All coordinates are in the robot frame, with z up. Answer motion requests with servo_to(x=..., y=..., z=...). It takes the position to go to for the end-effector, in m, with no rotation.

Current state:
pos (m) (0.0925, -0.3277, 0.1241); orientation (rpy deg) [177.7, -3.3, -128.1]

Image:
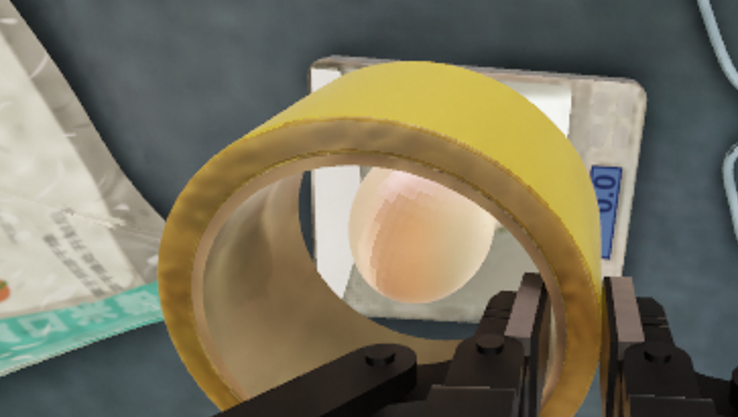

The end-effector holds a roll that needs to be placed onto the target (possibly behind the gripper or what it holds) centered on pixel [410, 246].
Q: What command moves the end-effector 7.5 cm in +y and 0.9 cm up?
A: servo_to(x=0.0925, y=-0.2527, z=0.1331)
